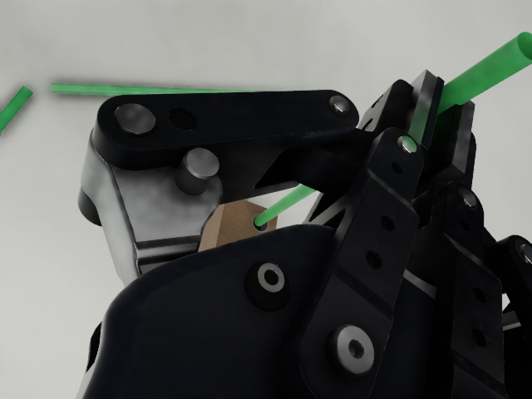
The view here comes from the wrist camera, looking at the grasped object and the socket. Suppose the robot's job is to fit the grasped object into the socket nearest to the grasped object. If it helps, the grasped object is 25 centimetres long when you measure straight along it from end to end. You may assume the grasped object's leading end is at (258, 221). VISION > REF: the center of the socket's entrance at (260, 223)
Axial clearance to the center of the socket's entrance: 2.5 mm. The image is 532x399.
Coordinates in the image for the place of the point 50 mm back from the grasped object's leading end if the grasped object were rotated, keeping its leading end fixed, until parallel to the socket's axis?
(293, 206)
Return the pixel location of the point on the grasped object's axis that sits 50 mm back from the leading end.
(277, 209)
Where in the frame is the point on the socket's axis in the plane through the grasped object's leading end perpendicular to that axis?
(262, 222)
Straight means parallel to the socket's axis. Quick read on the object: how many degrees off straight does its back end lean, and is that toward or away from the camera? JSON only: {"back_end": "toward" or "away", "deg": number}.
{"back_end": "toward", "deg": 14.7}
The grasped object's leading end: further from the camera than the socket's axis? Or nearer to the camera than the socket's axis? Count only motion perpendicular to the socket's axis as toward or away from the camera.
nearer
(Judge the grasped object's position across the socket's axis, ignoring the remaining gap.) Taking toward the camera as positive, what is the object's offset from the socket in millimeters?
2.4 mm
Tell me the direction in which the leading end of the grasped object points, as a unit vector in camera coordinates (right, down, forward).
[-0.28, 0.22, 0.93]
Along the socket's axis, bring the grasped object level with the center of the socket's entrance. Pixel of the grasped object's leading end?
(257, 222)
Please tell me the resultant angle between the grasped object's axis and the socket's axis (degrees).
15.0°
